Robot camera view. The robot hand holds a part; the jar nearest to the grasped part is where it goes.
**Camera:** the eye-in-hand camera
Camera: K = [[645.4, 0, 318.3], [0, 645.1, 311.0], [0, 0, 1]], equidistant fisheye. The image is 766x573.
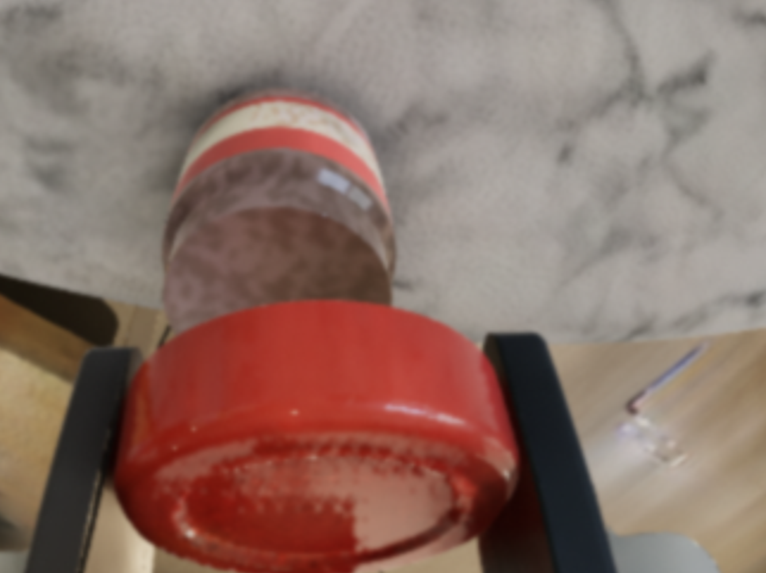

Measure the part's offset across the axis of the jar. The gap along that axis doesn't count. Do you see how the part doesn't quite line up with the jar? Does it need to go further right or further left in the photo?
It needs to go further left.
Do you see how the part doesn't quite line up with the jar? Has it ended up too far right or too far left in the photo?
It's ended up too far right.
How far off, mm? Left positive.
-5.4 mm
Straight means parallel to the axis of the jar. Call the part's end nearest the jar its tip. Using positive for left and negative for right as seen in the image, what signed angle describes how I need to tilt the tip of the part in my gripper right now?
-2°
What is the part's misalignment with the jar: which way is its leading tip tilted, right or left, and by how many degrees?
Left, 2 degrees
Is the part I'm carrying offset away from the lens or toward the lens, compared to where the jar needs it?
It's offset toward the lens.
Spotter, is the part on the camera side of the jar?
Yes
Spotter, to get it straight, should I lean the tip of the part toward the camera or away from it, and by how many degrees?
Away from the camera, 10°
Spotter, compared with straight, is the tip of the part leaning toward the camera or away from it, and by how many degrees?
Toward the camera, 10°
